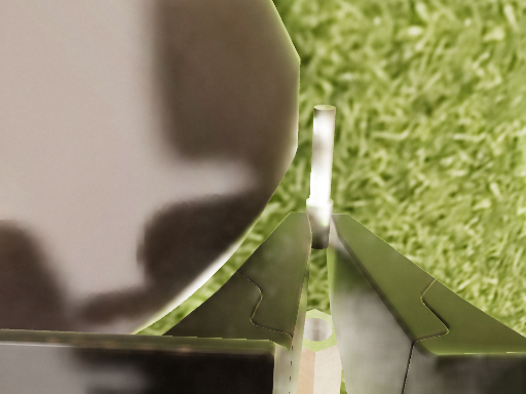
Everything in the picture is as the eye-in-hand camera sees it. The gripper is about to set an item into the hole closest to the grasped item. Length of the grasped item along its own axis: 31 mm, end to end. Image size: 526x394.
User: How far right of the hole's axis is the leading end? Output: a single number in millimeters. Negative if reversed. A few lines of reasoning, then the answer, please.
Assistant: Leading end at (317,242), hole at (315,329)
Gap along the axis ≈ 26.9 mm
Pushed straight in, it lands at (313,333)
Its miss has a component of 1.8 px left
Scale that way ≈ 4.0 px/mm
Offset = 1.8 / 4.0 = 0.4 mm
So: -0.4

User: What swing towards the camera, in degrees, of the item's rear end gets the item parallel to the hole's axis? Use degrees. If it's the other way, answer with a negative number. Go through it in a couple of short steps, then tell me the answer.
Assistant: If it were straight, the item would be seen about 58° from end-on
It's seen about 60° from end-on
Its rear end leans 60 - 58 = 2° away from the camera, so its leading end points towards the camera
So: 2

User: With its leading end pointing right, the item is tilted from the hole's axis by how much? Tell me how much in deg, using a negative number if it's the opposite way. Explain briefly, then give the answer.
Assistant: Leading end at (317,242)
30 mm back along its center line: (324,112)
If it were straight, that would be at (323,114)
The difference has a component of 0.9 px right
At about 5.06 px/mm, that's 0.9 / 5.06 = 0.2 mm
Its rear end leans asin(0.2 / 30) = 0° that way
So: 0

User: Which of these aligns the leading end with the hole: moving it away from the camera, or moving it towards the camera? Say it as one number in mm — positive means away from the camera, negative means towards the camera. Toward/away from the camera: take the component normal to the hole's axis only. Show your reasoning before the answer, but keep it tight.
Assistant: Leading end at (317,242), hole at (315,329)
Gap along the axis ≈ 26.9 mm
Pushed straight in, it lands at (313,333)
Its miss has a component of 4.6 px towards the camera
Scale that way ≈ 2.75 px/mm
Offset = 4.6 / 2.75 = 1.7 mm
So: 1.7
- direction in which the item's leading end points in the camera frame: [0.00, 0.91, 0.42]
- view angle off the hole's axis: 48°
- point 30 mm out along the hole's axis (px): (320,227)
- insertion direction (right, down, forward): [0.01, 0.89, 0.45]
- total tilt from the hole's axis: 2°
